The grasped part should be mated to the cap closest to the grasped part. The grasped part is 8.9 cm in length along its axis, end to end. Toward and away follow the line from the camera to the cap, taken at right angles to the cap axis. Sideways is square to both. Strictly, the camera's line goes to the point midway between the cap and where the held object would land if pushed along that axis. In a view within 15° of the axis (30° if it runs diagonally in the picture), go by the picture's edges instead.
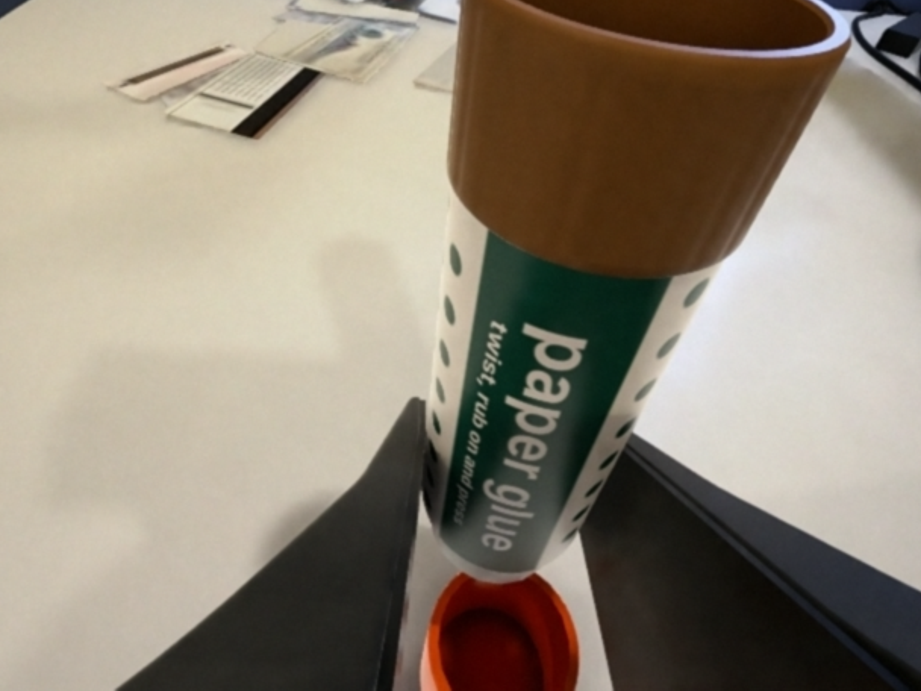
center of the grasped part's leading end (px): (494,512)
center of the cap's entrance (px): (504,641)
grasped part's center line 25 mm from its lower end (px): (516,438)
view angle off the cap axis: 17 degrees
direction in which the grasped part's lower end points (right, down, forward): [-0.10, 0.75, 0.65]
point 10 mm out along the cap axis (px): (513,625)
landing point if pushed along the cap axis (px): (479,557)
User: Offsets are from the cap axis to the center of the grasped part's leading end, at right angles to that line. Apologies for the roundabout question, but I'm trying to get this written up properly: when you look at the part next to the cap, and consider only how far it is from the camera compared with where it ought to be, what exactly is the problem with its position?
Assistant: It's too far from the camera
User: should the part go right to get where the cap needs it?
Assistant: yes
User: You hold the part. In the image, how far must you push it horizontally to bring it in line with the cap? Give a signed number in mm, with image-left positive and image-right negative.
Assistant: -10.7 mm
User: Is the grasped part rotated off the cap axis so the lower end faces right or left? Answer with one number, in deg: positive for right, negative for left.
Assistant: 1
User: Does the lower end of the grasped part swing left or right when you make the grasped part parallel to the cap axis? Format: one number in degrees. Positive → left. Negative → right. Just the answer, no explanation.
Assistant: 1
